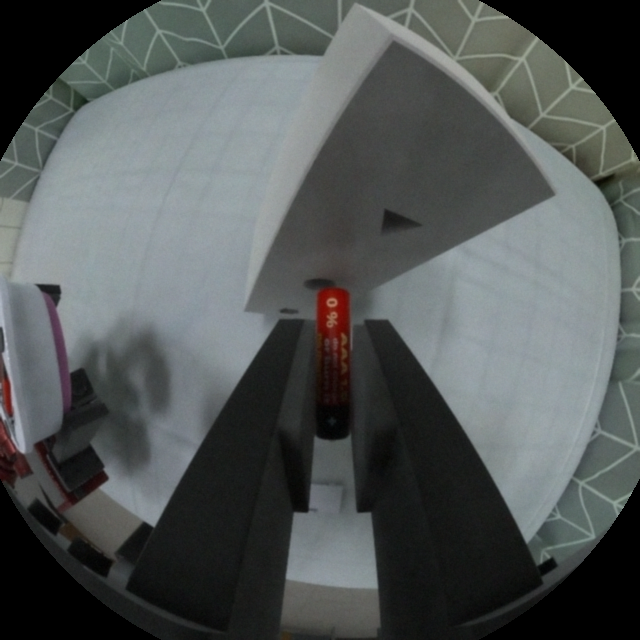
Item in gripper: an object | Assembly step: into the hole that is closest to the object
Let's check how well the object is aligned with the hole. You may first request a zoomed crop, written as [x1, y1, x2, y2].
[210, 240, 400, 430]
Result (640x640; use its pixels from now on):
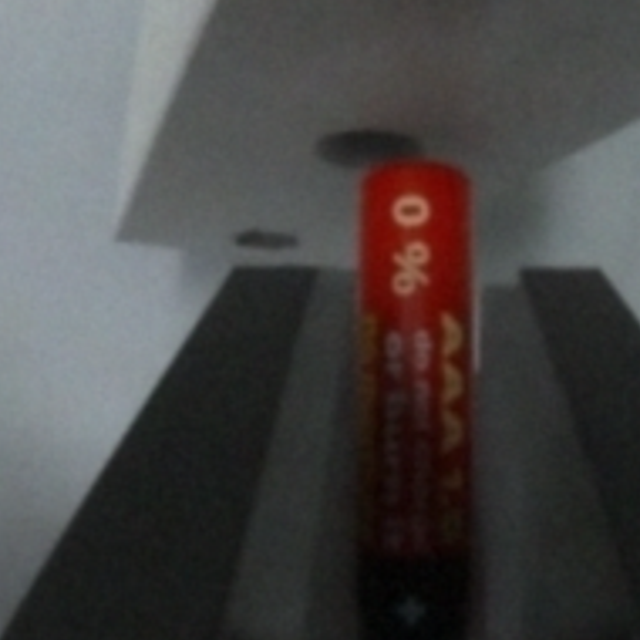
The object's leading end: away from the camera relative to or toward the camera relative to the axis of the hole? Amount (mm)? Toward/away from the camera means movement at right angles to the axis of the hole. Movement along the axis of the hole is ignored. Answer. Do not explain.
toward, 1 mm
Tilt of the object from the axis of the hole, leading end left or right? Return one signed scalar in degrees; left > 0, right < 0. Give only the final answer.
1
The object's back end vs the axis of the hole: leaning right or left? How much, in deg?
right, 1 degree
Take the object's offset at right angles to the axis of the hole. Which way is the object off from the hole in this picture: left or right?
right
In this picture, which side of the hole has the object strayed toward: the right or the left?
It has strayed toward the right.
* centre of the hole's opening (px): (371, 151)
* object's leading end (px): (415, 174)
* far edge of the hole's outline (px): (372, 171)
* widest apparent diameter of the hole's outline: 117 px
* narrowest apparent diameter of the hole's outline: 41 px
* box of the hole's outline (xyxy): [312, 129, 429, 171]
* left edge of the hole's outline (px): (312, 150)
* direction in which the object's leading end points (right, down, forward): [0.01, -0.97, 0.23]
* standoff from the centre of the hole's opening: 2 mm
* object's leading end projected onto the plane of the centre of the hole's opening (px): (416, 151)
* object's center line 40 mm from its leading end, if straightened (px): (402, 623)
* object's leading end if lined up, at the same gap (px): (370, 175)
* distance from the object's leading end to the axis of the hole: 4 mm
